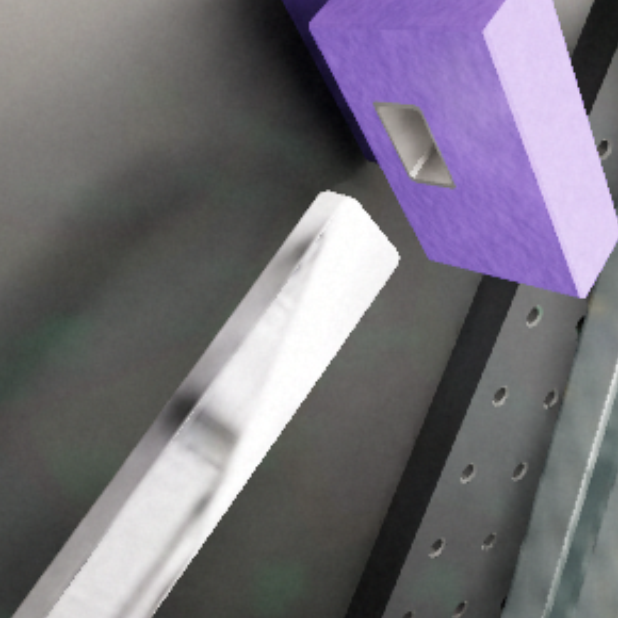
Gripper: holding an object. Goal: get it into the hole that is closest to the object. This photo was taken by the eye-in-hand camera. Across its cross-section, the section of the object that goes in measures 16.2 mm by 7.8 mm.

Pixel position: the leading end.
x=365, y=218
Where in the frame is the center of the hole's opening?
x=414, y=145
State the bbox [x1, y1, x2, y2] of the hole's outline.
[375, 105, 453, 185]
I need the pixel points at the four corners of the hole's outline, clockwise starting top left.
x=375, y=105, x=419, y=110, x=453, y=185, x=411, y=177
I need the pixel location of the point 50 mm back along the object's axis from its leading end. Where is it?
x=175, y=482
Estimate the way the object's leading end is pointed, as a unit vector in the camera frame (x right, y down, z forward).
[0.59, -0.79, 0.19]
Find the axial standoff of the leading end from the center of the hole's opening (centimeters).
1.64 cm
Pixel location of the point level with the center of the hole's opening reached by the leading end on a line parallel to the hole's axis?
x=417, y=147
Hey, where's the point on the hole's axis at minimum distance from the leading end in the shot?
x=363, y=216
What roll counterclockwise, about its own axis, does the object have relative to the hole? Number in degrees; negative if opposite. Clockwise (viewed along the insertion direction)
8
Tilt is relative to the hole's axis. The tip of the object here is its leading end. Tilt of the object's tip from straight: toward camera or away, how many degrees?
Toward, 12°
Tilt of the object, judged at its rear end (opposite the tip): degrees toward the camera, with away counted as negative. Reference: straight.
-12°
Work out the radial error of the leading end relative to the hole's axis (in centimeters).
0.05 cm
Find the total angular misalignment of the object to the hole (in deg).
12°
